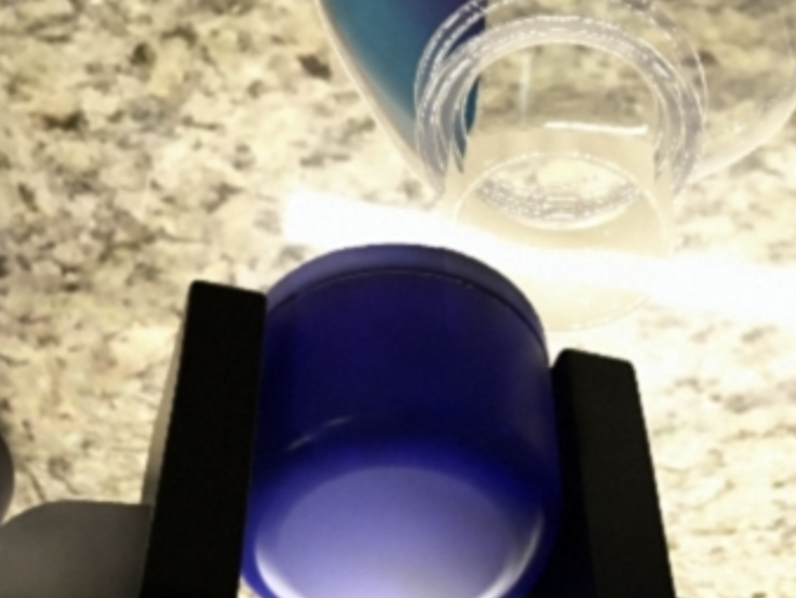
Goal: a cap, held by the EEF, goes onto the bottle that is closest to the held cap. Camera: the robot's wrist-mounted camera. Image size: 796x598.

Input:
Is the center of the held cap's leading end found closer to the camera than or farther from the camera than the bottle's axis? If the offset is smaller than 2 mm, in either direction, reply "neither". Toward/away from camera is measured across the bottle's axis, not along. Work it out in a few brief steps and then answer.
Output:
Leading end at [394, 360], bottle at [557, 242]
Gap along the axis ≈ 14.5 mm
Pushed straight on, it lands at [408, 267]
Its miss has a component of 39.4 px farther from the camera
Scale that way ≈ 7.34 px/mm
Offset = 39.4 / 7.34 = 5.4 mm
=> farther
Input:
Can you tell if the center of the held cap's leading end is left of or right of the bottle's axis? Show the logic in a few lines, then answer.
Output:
Leading end at [394, 360], bottle at [557, 242]
Gap along the axis ≈ 14.5 mm
Pushed straight on, it lands at [408, 267]
Its miss has a component of 145.4 px left
Scale that way ≈ 9.34 px/mm
Offset = 145.4 / 9.34 = 15.6 mm
=> left
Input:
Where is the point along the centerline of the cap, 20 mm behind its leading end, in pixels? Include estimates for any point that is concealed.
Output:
[393, 518]
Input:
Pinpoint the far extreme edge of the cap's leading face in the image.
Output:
[387, 470]
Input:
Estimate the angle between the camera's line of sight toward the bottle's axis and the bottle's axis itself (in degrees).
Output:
38 deg
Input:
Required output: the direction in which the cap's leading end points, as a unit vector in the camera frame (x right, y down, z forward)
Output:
[-0.05, -0.51, 0.86]
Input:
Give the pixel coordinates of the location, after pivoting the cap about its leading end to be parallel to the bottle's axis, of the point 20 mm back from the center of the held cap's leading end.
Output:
[369, 517]
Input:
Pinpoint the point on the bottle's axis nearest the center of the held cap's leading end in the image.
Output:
[554, 334]
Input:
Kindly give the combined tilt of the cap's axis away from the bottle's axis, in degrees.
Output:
6 deg
